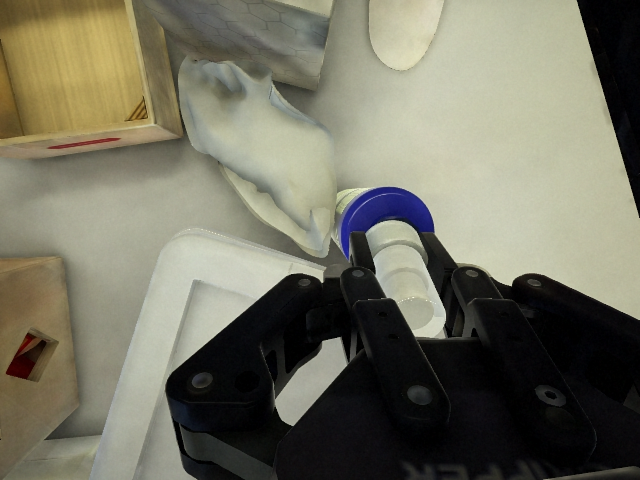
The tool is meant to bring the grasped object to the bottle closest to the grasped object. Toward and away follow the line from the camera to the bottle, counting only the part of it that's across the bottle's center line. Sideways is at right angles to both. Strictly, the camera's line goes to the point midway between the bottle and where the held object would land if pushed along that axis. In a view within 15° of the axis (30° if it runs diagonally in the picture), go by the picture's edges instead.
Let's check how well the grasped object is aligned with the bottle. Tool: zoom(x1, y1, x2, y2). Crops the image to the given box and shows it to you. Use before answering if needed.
zoom(310, 150, 500, 340)
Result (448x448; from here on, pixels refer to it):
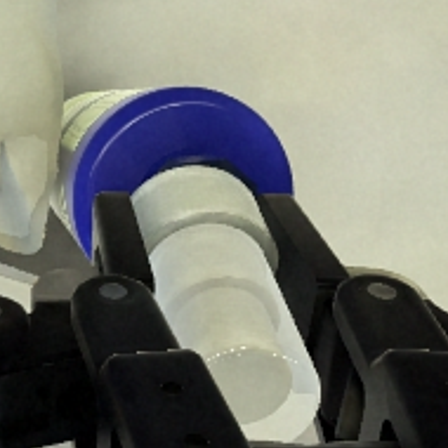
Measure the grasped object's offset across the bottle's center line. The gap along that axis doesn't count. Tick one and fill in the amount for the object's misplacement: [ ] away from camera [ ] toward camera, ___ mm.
Toward camera, 3.8 mm
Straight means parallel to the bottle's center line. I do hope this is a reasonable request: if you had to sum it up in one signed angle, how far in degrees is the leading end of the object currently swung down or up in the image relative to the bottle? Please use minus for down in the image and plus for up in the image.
+21°
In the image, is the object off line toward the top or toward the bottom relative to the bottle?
Toward the bottom
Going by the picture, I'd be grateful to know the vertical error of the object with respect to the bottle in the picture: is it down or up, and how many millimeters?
Down, 5.0 mm
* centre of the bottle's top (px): [209, 211]
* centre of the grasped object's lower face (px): [188, 228]
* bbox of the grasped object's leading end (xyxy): [118, 165, 259, 287]
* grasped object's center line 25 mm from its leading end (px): [212, 302]
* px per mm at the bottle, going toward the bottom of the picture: 4.9
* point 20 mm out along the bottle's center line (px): [239, 225]
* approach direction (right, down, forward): [-0.06, -0.13, 0.99]
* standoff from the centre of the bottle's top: 5.4 mm
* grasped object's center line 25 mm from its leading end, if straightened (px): [225, 250]
